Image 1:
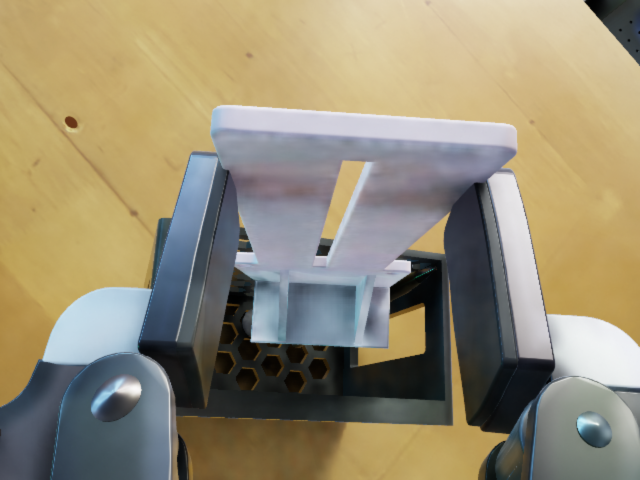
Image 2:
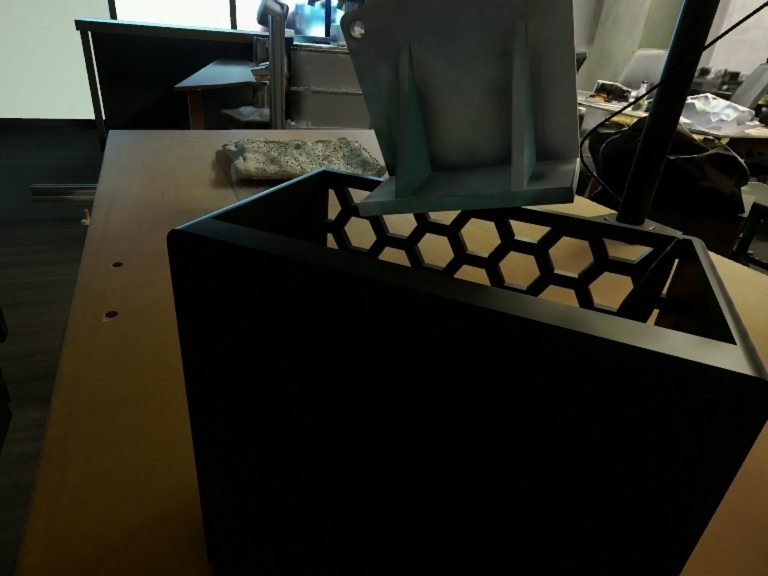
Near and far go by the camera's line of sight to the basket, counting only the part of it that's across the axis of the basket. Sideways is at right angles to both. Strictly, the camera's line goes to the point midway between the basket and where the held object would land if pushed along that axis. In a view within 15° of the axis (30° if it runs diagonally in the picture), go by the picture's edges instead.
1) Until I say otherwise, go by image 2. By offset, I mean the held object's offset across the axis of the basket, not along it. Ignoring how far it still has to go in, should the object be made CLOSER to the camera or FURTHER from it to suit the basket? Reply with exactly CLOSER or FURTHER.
CLOSER

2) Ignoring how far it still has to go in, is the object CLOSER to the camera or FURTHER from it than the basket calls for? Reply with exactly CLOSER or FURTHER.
FURTHER

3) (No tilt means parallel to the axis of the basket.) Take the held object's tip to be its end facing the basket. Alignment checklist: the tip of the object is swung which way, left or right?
right

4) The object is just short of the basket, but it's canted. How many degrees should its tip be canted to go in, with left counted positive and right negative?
+16°
